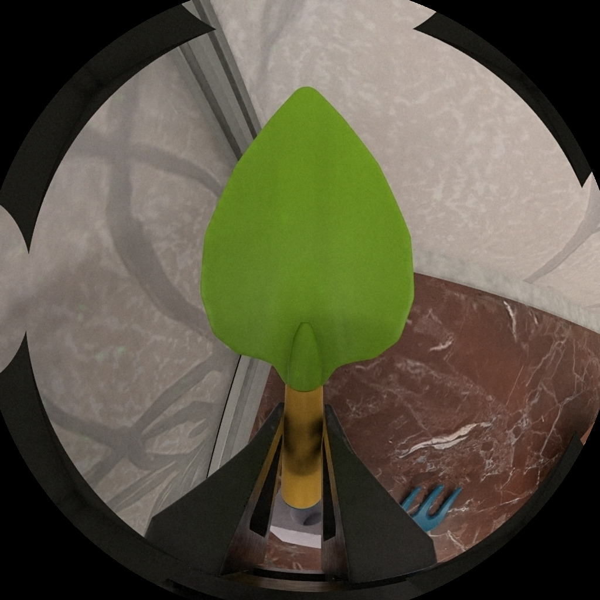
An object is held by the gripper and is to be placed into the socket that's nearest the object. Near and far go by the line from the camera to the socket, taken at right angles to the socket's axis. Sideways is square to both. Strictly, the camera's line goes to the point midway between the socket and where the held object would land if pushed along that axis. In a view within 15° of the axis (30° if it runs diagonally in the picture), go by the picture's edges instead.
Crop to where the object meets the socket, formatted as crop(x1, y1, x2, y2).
crop(200, 400, 370, 570)
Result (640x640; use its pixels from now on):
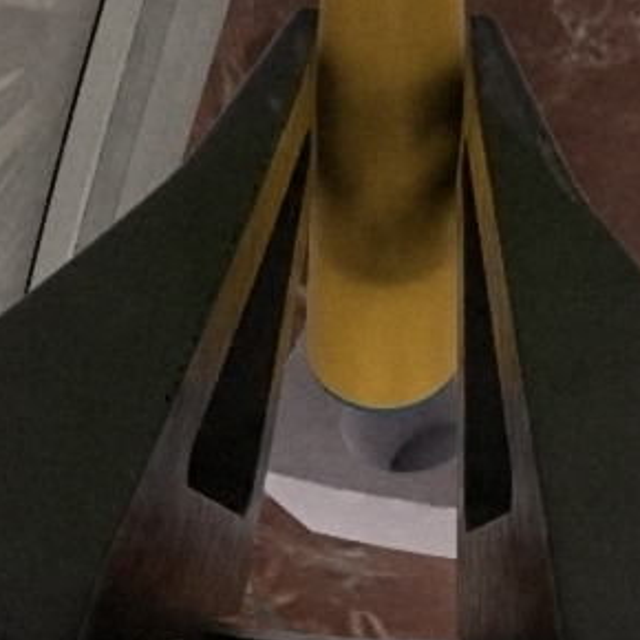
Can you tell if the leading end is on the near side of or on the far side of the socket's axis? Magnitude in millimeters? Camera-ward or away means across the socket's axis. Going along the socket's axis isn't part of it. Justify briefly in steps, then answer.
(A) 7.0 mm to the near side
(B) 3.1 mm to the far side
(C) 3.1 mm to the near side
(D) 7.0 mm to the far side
Leading end at (383, 355), socket at (410, 413)
Gap along the axis ≈ 21.5 mm
Pushed straight in, it lands at (410, 399)
Its miss has a component of 12.5 px to the far side
Scale that way ≈ 3.99 px/mm
Offset = 12.5 / 3.99 = 3.1 mm
Final answer: B
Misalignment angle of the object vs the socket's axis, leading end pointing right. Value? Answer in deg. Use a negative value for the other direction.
-11
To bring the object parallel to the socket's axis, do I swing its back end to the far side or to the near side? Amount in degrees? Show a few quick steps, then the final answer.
Leading end at (383, 355)
50 mm back along its center line: (387, 221)
If it were straight, that would be at (300, 204)
The difference has a component of 43.3 px to the near side
At about 4.88 px/mm, that's 43.3 / 4.88 = 8.9 mm
Its back end leans asin(8.9 / 50) = 10° that way, so its leading end points to the far side
Final answer: Far side, 10°
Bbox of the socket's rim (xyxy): [340, 357, 482, 472]
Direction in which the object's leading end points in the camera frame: [0.00, 0.97, 0.26]
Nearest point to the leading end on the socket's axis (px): (383, 370)
